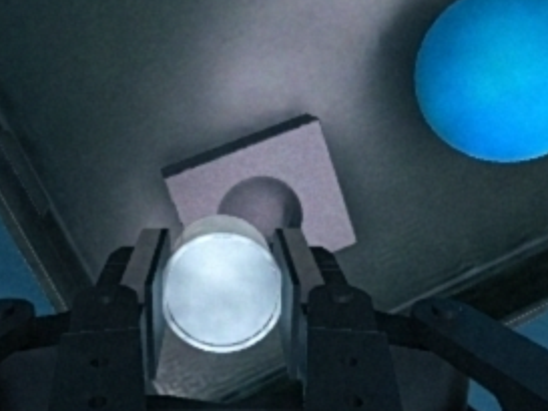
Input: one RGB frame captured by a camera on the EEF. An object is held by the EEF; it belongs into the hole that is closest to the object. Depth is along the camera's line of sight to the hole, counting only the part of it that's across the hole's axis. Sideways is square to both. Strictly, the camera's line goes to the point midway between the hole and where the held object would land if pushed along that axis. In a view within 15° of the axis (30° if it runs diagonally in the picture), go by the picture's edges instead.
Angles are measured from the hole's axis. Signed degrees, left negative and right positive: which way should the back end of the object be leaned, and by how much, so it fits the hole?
+6°
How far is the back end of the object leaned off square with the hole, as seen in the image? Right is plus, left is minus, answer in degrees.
-6°
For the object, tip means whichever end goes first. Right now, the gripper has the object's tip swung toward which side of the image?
Right
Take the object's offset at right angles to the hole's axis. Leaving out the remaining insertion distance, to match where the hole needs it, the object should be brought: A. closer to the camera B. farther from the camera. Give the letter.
B
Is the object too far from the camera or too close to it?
Too close to the camera, by 19.0 mm.
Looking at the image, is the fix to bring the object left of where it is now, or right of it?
The fix is to bring it right.
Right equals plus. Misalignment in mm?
-18.2 mm
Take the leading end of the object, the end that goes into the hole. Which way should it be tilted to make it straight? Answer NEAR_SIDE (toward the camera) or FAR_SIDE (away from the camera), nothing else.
NEAR_SIDE
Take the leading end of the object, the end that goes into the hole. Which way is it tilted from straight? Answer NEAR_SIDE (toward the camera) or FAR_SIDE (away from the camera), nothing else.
FAR_SIDE
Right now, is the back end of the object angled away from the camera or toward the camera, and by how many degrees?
Toward the camera, 7 degrees
